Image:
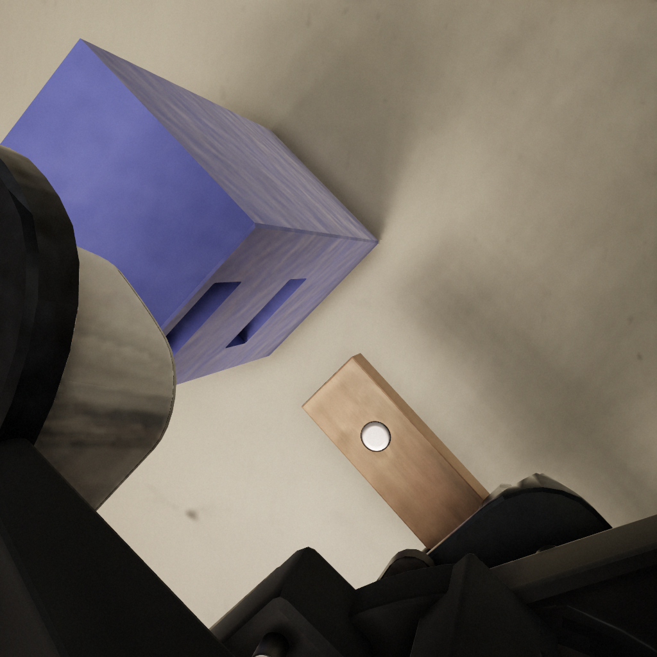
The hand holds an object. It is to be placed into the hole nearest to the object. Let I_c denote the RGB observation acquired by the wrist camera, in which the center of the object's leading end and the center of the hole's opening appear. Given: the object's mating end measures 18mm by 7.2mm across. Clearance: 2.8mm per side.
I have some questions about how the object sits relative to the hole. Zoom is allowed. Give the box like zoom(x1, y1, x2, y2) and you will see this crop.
zoom(150, 250, 530, 630)
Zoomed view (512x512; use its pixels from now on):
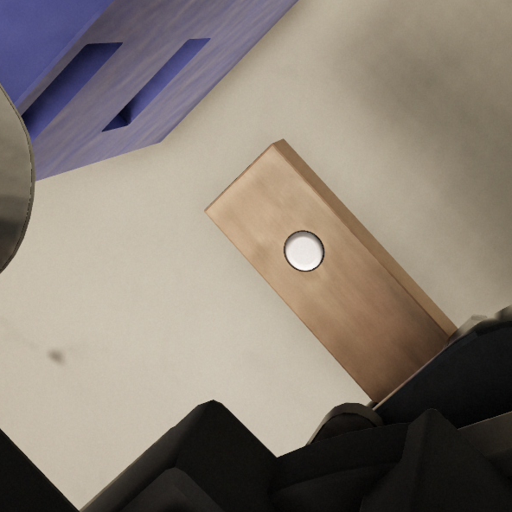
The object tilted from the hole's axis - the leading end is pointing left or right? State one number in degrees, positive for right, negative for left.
0
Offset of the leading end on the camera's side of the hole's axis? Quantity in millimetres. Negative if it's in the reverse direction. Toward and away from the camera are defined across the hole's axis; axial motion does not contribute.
1.9
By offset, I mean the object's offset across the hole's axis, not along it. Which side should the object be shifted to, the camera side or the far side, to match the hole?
The far side, 1.9 mm.
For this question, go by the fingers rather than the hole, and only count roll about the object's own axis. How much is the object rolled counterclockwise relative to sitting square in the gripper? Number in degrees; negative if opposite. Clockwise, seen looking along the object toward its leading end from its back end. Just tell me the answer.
1
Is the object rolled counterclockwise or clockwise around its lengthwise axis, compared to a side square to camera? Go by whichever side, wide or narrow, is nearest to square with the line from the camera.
Counterclockwise
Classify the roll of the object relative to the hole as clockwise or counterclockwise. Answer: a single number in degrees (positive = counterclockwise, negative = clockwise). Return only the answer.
1
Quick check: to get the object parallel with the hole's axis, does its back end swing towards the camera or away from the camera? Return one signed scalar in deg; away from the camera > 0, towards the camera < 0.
0
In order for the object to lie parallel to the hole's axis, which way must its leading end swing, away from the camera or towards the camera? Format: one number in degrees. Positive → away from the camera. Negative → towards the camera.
0
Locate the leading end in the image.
(243, 174)
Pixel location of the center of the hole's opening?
(156, 84)
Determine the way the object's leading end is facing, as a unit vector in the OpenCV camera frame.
[-0.67, -0.73, 0.15]
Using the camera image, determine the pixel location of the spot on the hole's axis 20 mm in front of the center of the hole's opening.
(231, 165)
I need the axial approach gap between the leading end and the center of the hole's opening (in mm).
22.7 mm
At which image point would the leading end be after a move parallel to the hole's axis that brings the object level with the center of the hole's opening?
(156, 81)
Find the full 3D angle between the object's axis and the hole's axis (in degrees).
0 degrees
